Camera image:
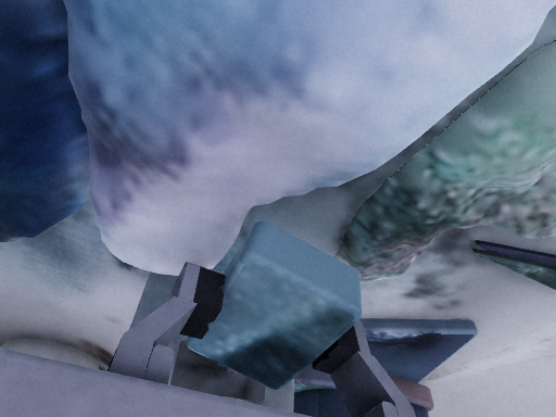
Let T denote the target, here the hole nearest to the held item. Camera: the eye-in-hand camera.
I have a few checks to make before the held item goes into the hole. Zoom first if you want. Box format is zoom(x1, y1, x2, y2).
zoom(140, 187, 370, 417)
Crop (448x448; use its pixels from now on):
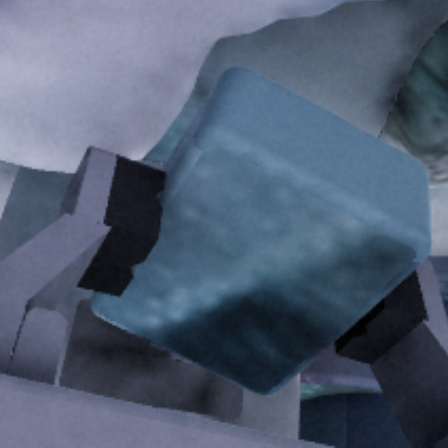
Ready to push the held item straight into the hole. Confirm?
Not yet. Tilt the held item's back end 7 degrees to the left and 10 degrees toward the bottom of the picture, pivoting on its leading end. Turn it 13 degrees anticlockwise, as seen from its back end. Then slide it straight in.
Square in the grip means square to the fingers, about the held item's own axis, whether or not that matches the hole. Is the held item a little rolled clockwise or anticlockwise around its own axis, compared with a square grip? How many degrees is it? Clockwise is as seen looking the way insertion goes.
Clockwise, 13 degrees
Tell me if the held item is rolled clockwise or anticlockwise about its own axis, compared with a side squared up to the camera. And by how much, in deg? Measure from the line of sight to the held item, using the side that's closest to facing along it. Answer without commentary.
Anticlockwise, 18 degrees
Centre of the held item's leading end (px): [190, 317]
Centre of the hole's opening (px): [159, 357]
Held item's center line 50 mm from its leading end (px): [295, 187]
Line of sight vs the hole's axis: 20 degrees
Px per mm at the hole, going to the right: 3.8
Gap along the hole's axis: 3.2 cm
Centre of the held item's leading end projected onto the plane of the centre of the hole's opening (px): [157, 358]
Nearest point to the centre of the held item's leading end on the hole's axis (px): [192, 316]
